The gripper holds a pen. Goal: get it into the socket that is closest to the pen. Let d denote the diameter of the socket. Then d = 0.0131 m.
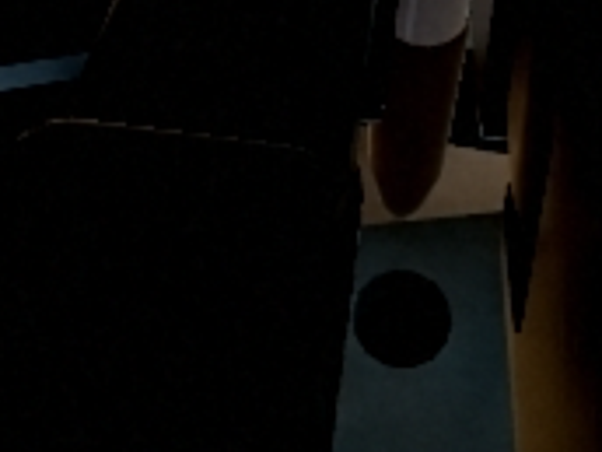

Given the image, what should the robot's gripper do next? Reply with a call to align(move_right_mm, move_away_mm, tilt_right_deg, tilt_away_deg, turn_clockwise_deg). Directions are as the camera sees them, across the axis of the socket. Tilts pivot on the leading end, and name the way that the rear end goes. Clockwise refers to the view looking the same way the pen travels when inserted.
align(1.8, 0.0, 0, 0, 0)
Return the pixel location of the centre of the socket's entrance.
(402, 317)
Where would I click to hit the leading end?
(400, 211)
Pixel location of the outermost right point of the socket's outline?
(451, 324)
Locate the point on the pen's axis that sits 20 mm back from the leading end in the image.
(412, 101)
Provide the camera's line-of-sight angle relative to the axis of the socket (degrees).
30
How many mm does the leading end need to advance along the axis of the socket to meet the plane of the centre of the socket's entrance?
21.7 mm
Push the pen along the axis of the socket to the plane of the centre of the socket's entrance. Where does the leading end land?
(388, 314)
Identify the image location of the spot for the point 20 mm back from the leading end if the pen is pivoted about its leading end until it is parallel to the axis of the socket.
(413, 101)
